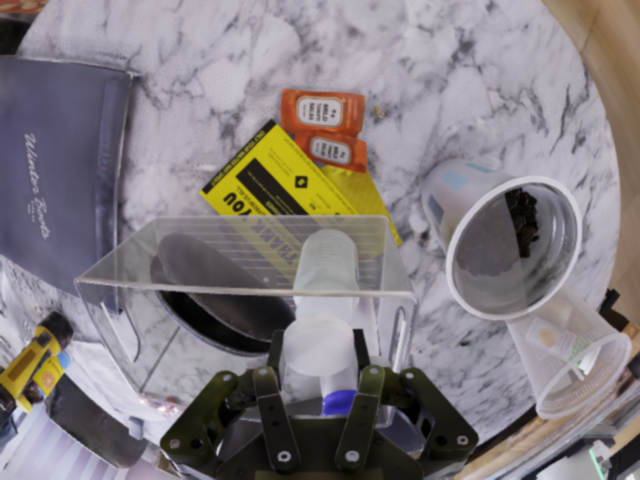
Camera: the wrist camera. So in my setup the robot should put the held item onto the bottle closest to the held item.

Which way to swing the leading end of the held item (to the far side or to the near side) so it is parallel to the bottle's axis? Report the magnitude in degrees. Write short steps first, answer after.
If it were straight, the held item would be seen about 45° from end-on
It's seen about 44° from end-on
Its tail end leans 45 - 44 = 1° to the near side, so its leading end points to the far side
Answer: near side, 1°
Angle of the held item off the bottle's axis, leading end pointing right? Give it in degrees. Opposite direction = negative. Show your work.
Leading end at (318, 341)
10 mm back along its center line: (319, 352)
If it were straight, that would be at (317, 352)
The difference has a component of 1.4 px right
At about 1.61 px/mm, that's 1.4 / 1.61 = 0.9 mm
Its tail end leans asin(0.9 / 10) = 5° that way, so its leading end points left
Answer: -5
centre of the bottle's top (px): (323, 316)
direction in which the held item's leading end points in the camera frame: [-0.02, -0.42, 0.91]
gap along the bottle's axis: 25.2 mm
